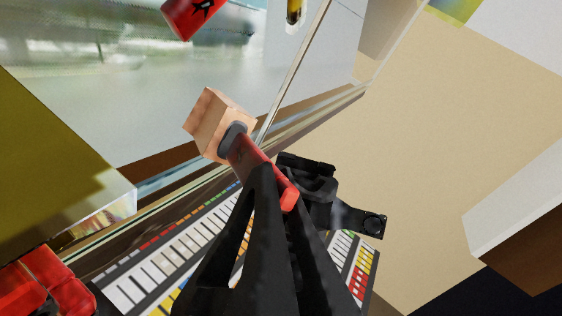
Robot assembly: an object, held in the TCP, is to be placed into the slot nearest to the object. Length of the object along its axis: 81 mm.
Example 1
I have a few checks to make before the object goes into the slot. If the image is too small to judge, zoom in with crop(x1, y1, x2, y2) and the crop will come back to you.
crop(190, 90, 290, 190)
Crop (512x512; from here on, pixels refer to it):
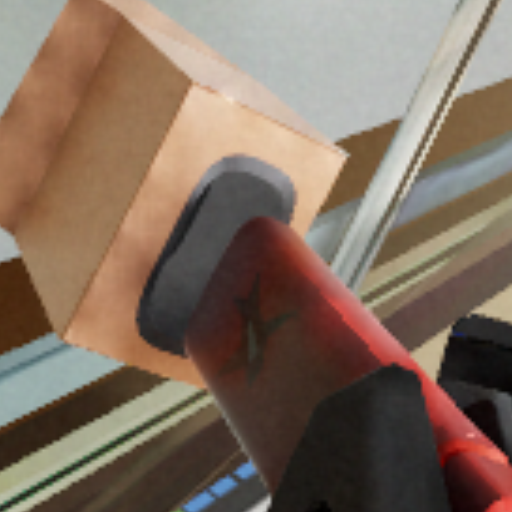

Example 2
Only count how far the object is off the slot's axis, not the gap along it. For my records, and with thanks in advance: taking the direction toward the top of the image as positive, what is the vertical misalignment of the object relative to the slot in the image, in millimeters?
-4.1 mm

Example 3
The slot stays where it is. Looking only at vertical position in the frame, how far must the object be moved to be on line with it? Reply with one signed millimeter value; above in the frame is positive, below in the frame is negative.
+4.1 mm

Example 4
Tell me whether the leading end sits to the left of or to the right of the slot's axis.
Right

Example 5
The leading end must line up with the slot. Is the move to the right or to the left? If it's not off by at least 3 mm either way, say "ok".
ok

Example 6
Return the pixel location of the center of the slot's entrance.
(216, 258)

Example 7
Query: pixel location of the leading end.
(237, 288)

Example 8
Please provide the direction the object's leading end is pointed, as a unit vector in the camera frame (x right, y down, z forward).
[-0.42, -0.42, 0.81]

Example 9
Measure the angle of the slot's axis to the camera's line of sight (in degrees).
26.4°

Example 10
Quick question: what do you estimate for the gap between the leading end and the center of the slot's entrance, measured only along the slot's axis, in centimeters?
0.19 cm

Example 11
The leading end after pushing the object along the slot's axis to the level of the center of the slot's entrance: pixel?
(233, 282)

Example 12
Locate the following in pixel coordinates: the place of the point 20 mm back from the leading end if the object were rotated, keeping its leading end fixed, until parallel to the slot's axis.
(282, 346)
